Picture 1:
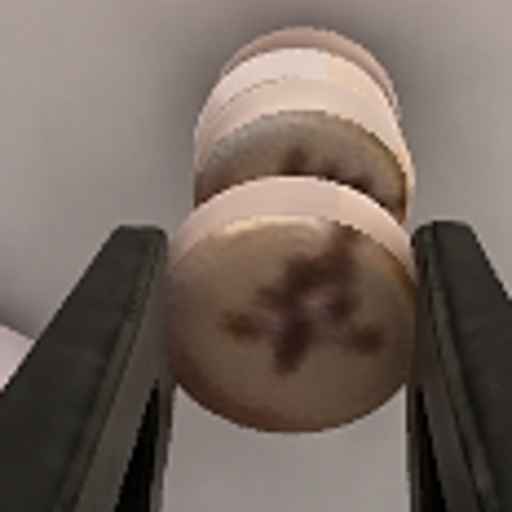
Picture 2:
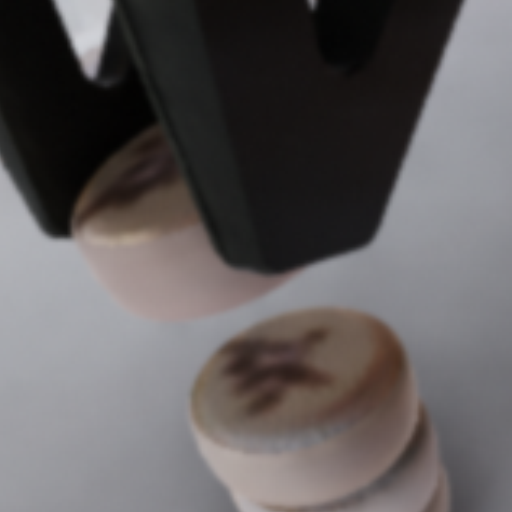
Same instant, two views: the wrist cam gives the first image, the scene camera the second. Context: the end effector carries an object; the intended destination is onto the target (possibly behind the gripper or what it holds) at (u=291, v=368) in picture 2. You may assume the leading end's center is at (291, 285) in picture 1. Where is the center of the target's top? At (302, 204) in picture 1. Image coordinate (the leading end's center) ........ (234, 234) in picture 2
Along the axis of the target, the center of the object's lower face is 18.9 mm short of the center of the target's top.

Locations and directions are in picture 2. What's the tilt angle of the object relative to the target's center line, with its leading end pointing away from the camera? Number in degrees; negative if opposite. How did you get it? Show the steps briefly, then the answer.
If it were straight, the object would be seen about 64° from end-on
It's seen about 60° from end-on
Its back end leans 64 - 60 = 4° toward the camera, so its leading end points away from the camera
Answer: 4
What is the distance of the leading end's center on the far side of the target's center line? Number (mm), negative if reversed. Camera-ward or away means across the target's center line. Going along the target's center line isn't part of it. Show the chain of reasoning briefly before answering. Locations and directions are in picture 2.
Picture 2: leading end at (234, 234), target at (291, 368)
Picture 1: leading end at (291, 285), target at (302, 204)
Let g be the gap along the axis, d the offset away from picture 2's camera, and s the offset to the right in picture 2
s ≈ -0.9 mm
In picture 2 it looks 14.2 mm out along the axis: 0.8 g + 0.6 d = 14.2
In picture 1 it looks -0.7 mm across the axis (right is positive): 0.82 d - 0.57 s = -0.7
Solving: g = 18.9 mm, d = -1.5 mm
Answer: -1.5
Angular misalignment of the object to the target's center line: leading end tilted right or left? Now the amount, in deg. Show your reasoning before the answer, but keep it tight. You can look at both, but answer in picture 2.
Leading end at (234, 234)
10 mm back along its center line: (190, 151)
If it were straight, that would be at (201, 143)
The difference has a component of 13.0 px left
At about 11.13 px/mm, that's 13.0 / 11.13 = 1.2 mm
Its back end leans asin(1.2 / 10) = 7° that way, so its leading end points right
Answer: right, 7°
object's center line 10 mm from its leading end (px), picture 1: (289, 334)
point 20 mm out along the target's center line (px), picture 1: (297, 303)
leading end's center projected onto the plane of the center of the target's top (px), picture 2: (286, 378)
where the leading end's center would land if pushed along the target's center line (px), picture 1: (296, 193)
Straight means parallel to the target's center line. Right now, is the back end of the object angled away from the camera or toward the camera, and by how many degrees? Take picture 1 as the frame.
Toward the camera, 8 degrees
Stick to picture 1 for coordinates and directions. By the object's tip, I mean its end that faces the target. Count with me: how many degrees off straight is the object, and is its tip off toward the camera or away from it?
8 degrees, away from the camera.
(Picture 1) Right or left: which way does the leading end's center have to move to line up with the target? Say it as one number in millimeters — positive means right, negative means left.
0.7
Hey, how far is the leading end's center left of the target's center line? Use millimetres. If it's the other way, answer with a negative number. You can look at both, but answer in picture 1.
0.7
